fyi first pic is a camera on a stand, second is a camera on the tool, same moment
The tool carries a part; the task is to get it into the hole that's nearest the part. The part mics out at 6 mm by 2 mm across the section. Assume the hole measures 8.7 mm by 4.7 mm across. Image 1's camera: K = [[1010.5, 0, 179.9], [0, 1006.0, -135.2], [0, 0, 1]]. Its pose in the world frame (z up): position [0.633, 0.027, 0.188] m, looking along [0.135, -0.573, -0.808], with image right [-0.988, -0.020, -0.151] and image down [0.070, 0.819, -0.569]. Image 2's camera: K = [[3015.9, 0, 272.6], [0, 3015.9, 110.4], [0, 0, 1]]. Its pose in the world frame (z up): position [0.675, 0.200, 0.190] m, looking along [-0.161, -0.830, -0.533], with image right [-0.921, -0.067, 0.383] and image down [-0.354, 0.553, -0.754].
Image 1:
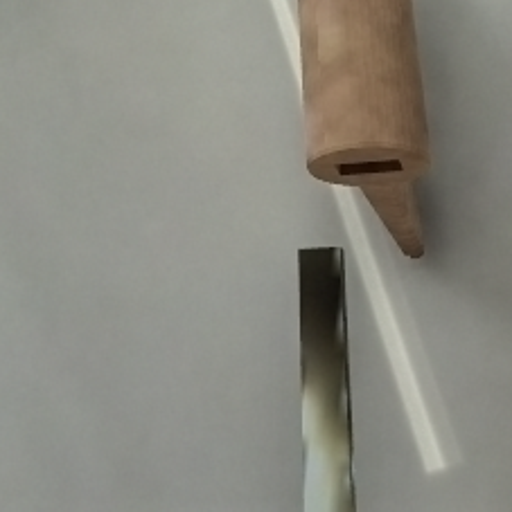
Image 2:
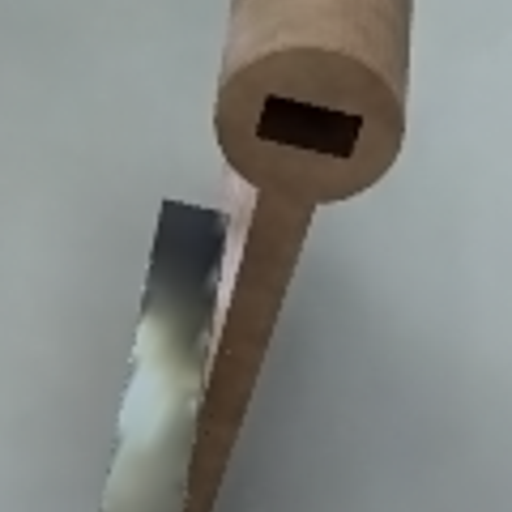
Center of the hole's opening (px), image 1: [369, 167]
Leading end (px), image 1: [321, 249]
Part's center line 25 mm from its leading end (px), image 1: [328, 459]
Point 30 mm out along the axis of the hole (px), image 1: [390, 417]
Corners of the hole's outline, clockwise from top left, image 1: [333, 164], [399, 159], [403, 170], [340, 175]
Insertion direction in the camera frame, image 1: [0.02, -0.82, 0.57]
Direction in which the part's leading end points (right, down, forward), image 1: [0.05, -0.80, 0.60]
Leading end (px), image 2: [194, 215]
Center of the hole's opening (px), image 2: [309, 127]
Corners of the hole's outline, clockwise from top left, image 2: [266, 93], [364, 117], [350, 160], [254, 137]
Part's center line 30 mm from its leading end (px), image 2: [156, 428]
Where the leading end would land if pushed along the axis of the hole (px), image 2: [203, 156]
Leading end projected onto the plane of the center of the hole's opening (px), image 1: [317, 184]

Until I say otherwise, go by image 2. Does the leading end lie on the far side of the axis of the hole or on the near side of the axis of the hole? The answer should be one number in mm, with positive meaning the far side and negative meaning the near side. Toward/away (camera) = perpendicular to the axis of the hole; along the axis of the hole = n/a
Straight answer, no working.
4.5

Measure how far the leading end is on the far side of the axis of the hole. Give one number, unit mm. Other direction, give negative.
4.5

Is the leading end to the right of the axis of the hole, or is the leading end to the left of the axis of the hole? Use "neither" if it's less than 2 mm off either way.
Left

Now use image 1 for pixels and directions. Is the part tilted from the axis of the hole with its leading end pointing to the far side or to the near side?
Far side

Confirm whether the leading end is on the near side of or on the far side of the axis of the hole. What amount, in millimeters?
Far side, 6.8 mm

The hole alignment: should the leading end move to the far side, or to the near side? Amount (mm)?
Near side, 6.8 mm
